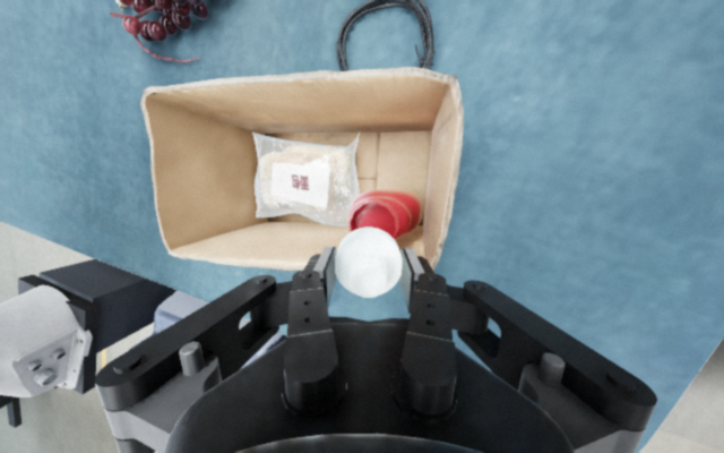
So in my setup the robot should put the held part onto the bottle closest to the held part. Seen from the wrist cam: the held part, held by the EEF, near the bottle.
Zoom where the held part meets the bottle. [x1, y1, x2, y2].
[270, 180, 440, 350]
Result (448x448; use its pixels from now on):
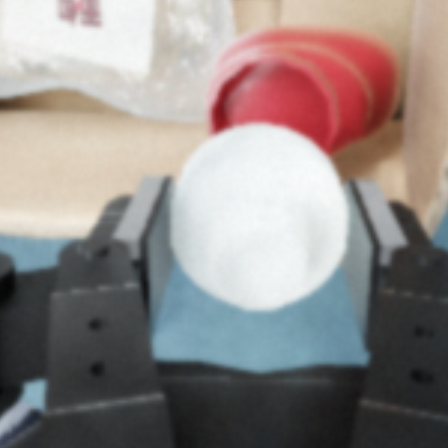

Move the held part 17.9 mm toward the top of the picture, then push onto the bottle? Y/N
No. Swing the held part's rear end 11° left and 4° toward the top of the picture, pivoting on its leading end. Then make that move, and push it straight on.

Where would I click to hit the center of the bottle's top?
[270, 121]

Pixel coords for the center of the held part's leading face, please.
[258, 203]

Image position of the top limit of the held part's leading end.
[259, 123]

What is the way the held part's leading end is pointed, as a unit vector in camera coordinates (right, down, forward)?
[0.02, -0.25, 0.97]

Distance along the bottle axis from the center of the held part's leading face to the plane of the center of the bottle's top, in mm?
Can't tell exactly from nearly end-on: roughly 3 to 22 mm. A look from the side would settle it.

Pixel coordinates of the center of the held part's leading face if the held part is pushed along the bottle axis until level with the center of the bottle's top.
[269, 186]
